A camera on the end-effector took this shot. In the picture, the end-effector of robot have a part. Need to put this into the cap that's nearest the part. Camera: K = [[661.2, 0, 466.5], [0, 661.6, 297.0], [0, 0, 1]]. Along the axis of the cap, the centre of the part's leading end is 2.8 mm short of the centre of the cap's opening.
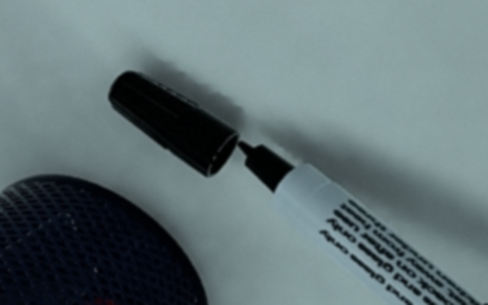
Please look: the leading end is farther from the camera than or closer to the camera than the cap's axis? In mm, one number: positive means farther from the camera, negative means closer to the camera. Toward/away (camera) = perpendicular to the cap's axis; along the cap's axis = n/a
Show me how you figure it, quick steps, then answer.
Leading end at x=240, y=143, cap at x=223, y=155
Gap along the axis ≈ 2.8 mm
Pushed straight in, it lands at x=231, y=137
Its miss has a component of 3.7 px closer to the camera
Scale that way ≈ 0.87 px/mm
Offset = 3.7 / 0.87 = 4.3 mm
Answer: -4.3
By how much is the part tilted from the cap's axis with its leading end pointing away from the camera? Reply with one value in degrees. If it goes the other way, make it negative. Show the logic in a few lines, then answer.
If it were straight, the part would be seen about 78° from end-on
It's seen about 60° from end-on
Its tail end leans 78 - 60 = 18° closer to the camera, so its leading end points farther from the camera
Answer: 18
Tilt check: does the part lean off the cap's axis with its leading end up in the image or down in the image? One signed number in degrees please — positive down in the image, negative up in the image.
-5
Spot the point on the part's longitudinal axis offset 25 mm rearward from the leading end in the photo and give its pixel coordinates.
x=306, y=197
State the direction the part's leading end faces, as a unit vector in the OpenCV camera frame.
[-0.77, -0.63, 0.12]
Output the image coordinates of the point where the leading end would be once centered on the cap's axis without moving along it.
x=232, y=160
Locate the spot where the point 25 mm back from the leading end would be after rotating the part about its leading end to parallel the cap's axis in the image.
x=316, y=195
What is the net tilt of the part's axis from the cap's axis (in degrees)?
18
